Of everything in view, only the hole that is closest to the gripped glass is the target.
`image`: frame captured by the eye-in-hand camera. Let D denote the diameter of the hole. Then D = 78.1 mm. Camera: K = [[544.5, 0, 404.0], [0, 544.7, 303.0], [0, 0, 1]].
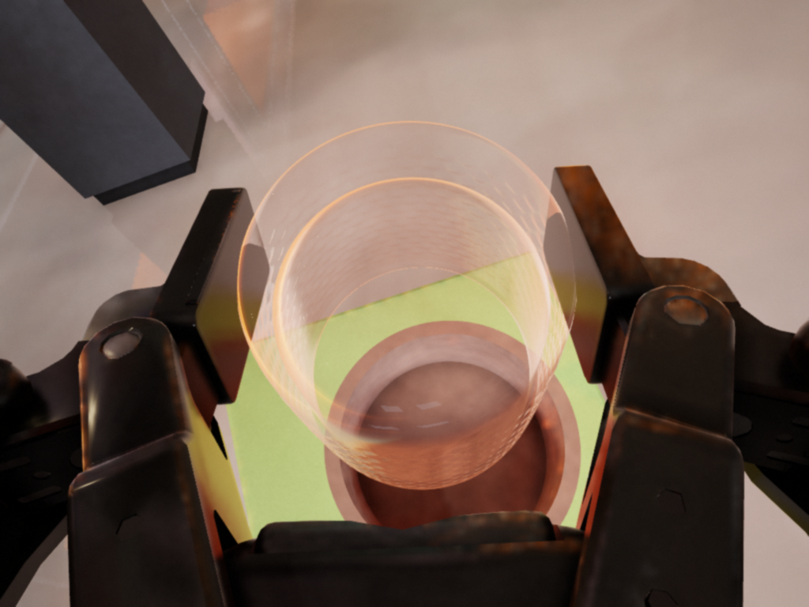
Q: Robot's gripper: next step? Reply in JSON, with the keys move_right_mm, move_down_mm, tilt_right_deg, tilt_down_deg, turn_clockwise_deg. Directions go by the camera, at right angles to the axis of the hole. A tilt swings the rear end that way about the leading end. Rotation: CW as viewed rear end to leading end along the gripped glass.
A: {"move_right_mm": 9.3, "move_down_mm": 21.9, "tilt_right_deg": -1, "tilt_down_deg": -3, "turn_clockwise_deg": 0}
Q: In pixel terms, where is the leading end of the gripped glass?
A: (420, 368)
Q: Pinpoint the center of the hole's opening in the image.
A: (450, 440)
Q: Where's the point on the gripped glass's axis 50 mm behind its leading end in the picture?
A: (414, 328)
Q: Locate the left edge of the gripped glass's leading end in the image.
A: (307, 370)
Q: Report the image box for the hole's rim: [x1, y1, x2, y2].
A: [339, 334, 564, 564]
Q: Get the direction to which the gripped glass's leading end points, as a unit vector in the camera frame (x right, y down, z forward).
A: [0.06, 0.31, 0.95]
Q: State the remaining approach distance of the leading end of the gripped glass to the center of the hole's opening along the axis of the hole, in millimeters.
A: Can't tell exactly when looking along the axis: roughly 7 to 27 mm. A side view would help.
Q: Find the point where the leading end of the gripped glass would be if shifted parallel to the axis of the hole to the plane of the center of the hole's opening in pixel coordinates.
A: (422, 379)
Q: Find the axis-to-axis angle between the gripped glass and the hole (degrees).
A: 4 degrees
